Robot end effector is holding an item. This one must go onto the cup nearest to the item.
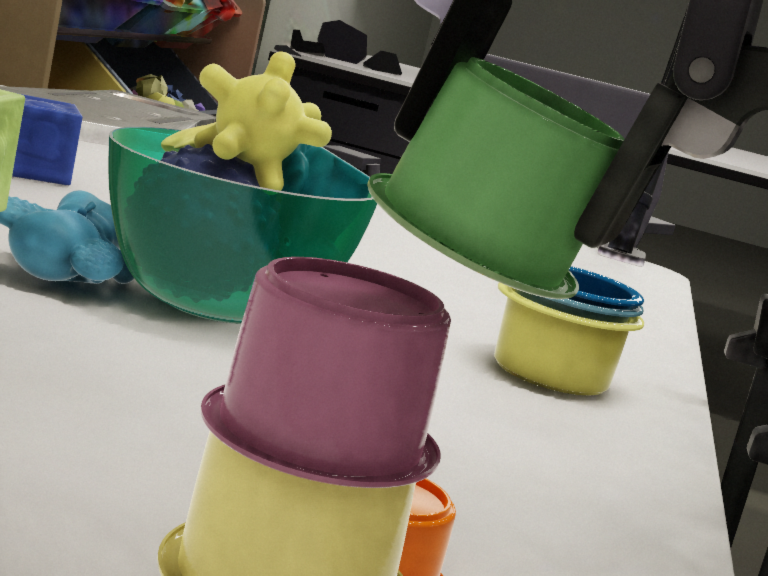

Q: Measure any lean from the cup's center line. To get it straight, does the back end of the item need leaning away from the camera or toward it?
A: Away from the camera
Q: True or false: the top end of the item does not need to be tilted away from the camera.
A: False
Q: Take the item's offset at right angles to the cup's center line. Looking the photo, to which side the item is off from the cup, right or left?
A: Right
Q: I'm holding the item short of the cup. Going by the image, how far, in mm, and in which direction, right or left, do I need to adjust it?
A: 23 mm, left
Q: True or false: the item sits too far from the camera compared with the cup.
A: True
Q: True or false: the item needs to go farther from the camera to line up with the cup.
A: False
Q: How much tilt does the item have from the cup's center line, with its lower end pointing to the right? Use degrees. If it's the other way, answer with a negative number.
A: -13.5
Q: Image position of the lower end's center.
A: [470, 239]
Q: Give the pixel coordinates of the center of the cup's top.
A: [356, 284]
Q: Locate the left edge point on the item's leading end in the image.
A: [365, 185]
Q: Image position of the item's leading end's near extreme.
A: [466, 269]
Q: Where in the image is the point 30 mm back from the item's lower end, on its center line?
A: [532, 125]
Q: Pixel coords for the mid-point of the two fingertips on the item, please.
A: [498, 192]
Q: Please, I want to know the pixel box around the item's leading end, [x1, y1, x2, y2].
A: [365, 181, 573, 302]
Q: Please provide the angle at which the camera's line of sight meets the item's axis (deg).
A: 77.3 degrees
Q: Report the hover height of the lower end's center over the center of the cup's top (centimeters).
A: 1.7 cm
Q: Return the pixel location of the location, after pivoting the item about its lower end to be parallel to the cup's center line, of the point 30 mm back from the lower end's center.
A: [503, 113]
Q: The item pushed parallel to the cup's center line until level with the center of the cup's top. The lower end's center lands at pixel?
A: [453, 306]
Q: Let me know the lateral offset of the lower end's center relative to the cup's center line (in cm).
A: 2.3 cm
